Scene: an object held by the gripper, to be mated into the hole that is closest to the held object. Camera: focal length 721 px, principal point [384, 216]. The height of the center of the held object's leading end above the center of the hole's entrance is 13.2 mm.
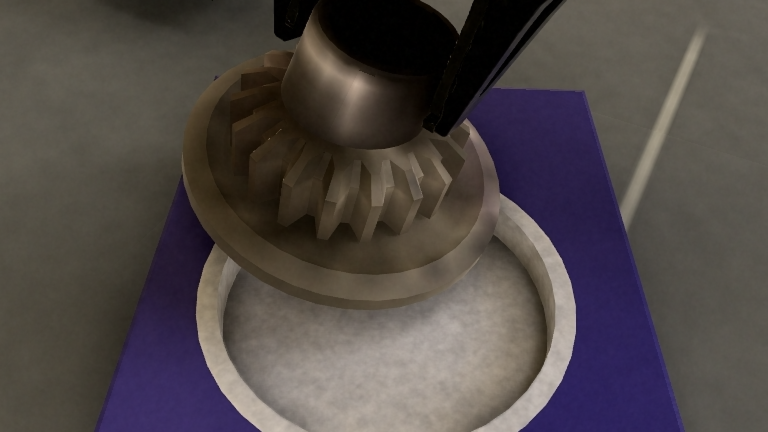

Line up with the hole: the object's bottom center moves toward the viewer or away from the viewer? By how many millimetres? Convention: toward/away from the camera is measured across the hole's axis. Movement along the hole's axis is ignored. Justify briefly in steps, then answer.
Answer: Bottom at [343, 173], hole at [387, 285]
Gap along the axis ≈ 13.2 mm
Pushed straight in, it lands at [344, 211]
Its miss has a component of 73.8 px away from the viewer
Scale that way ≈ 2.93 px/mm
Offset = 73.8 / 2.93 = 25.2 mm
Final answer: Toward, 25.2 mm

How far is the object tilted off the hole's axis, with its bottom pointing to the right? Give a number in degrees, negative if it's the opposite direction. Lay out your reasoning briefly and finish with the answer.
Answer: Bottom at [343, 173]
30 mm back along its center line: [373, 82]
If it were straight, that would be at [342, 71]
The difference has a component of 31.1 px to the right
At about 4.55 px/mm, that's 31.1 / 4.55 = 6.8 mm
Its rear end leans asin(6.8 / 30) = 13° that way, so its bottom points to the left
Final answer: -13

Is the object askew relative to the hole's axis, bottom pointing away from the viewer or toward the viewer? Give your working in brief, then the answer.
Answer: If it were straight, the object would be seen about 49° from end-on
It's seen about 44° from end-on
Its rear end leans 49 - 44 = 5° toward the viewer, so its bottom points away from the viewer
Final answer: Away
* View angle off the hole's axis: 40 degrees
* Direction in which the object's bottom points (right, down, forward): [-0.26, 0.62, 0.74]
